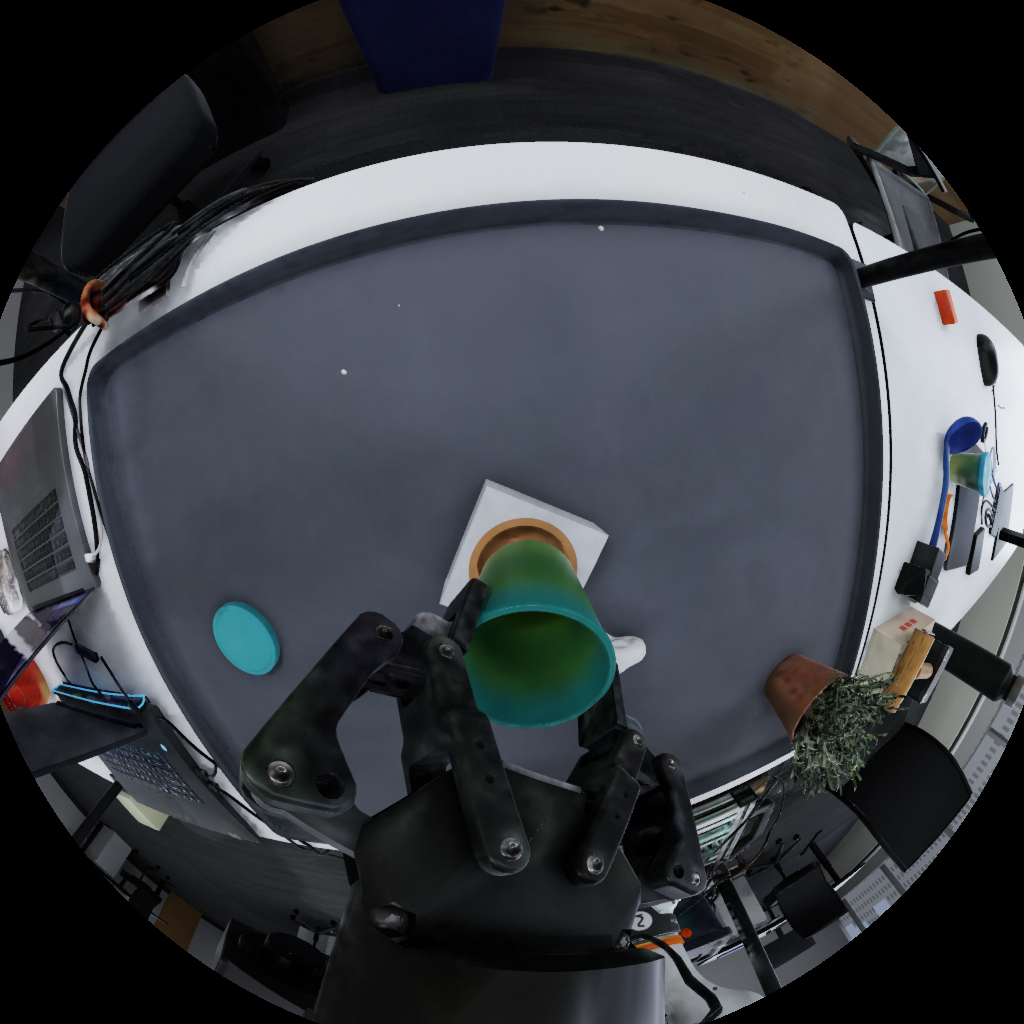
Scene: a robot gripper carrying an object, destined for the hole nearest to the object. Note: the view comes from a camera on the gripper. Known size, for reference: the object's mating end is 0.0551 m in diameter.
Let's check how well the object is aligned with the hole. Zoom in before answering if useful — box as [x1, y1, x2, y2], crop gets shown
[350, 410, 650, 710]
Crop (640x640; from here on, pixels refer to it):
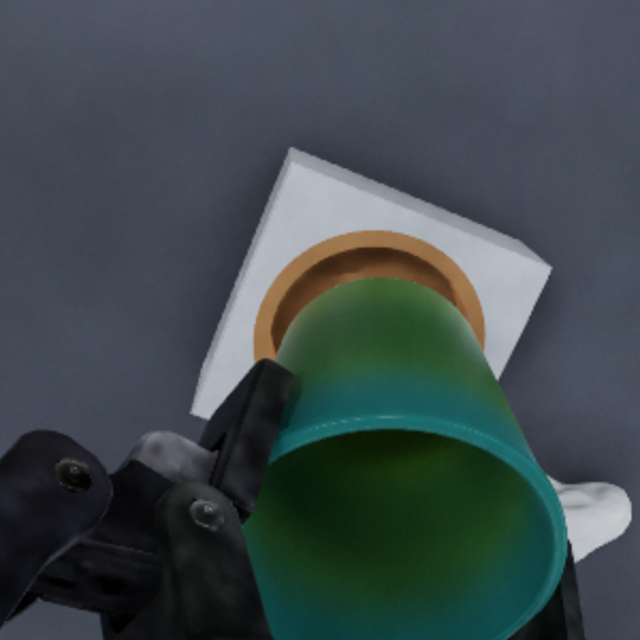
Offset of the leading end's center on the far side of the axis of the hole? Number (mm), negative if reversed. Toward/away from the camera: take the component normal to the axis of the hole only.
-4.8
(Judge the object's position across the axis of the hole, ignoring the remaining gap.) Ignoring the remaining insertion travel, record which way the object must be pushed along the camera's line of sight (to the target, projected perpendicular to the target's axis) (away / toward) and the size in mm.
Away, 4.8 mm
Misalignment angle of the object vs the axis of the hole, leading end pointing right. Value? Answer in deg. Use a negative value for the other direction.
7
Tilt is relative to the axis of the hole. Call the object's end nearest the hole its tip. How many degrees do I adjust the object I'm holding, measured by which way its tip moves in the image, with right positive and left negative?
-7°
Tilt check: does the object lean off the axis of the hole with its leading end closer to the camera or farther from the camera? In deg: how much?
Closer, 5°
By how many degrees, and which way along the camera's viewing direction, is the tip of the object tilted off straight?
5° toward the camera
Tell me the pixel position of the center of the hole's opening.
[370, 344]
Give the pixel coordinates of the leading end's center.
[379, 365]
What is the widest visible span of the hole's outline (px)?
201 px
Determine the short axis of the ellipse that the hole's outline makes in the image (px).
185 px
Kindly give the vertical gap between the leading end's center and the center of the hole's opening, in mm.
28.0 mm
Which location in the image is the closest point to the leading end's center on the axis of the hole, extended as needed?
[381, 382]
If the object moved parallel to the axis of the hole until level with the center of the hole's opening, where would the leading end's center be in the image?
[368, 329]
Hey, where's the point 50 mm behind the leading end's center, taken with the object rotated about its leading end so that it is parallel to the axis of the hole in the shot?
[406, 457]
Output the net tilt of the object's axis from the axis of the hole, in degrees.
9°
